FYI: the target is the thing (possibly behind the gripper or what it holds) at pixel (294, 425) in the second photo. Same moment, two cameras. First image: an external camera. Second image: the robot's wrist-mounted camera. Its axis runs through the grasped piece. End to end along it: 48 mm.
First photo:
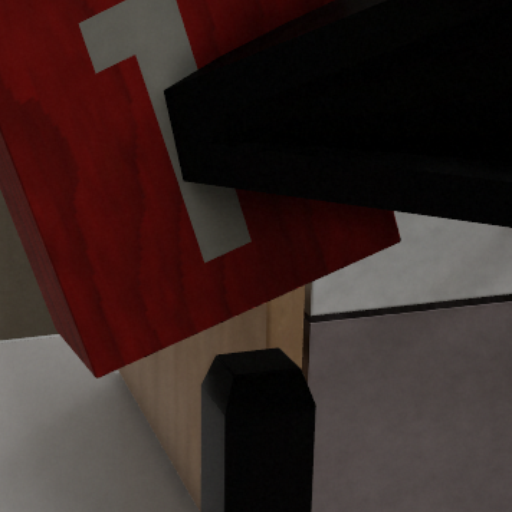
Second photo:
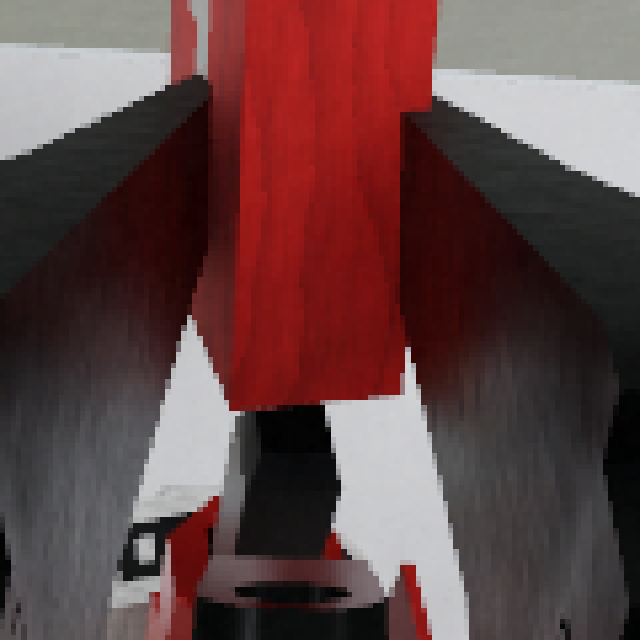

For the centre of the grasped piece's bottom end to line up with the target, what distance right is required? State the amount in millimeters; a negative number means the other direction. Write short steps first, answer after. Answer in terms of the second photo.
Bottom at (272, 319), target at (294, 425)
Gap along the axis ≈ 11.9 mm
Pushed straight on, it lands at (259, 388)
Its miss has a component of 42.0 px left
Scale that way ≈ 8.2 px/mm
Offset = 42.0 / 8.2 = 5.1 mm
Final answer: +5.1

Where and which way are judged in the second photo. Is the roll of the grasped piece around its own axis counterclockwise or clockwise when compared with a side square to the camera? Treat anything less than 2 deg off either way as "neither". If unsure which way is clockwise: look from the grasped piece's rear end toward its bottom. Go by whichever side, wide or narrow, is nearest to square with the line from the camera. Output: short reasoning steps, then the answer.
Across its bottom, its midline runs from (193, 325) to (349, 314)
Square to the camera, that would run from (192, 315) to (353, 323)
So it's rolled about 15° counterclockwise
Final answer: Counterclockwise

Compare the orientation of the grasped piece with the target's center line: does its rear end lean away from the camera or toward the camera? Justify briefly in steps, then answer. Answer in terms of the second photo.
If it were straight, the grasped piece would be seen about 46° from end-on
It's seen about 63° from end-on
Its rear end leans 63 - 46 = 17° away from the camera, so its bottom points toward the camera
Final answer: Away

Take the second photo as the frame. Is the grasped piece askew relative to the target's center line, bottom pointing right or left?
Right

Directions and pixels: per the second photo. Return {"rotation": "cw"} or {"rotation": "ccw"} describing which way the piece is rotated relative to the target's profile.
{"rotation": "ccw"}

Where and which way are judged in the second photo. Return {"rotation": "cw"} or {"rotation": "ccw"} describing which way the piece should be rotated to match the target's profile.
{"rotation": "cw"}

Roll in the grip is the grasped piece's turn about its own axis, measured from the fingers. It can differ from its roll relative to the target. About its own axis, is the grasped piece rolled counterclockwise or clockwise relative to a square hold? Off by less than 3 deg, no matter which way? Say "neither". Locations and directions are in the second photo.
Counterclockwise

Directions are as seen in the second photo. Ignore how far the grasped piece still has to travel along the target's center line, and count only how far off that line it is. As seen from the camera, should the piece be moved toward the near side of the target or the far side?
near
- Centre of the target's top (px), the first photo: (256, 360)
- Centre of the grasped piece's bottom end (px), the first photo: (218, 289)
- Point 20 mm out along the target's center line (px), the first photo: (259, 216)
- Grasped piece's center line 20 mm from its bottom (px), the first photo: (172, 151)
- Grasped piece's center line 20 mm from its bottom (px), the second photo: (281, 160)
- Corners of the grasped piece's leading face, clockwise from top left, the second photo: (163, 254), (305, 246), (403, 397), (230, 412)
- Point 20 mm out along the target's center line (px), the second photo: (321, 307)
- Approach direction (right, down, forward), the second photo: [-0.17, 0.79, 0.58]
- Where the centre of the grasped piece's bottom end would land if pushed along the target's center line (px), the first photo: (217, 374)
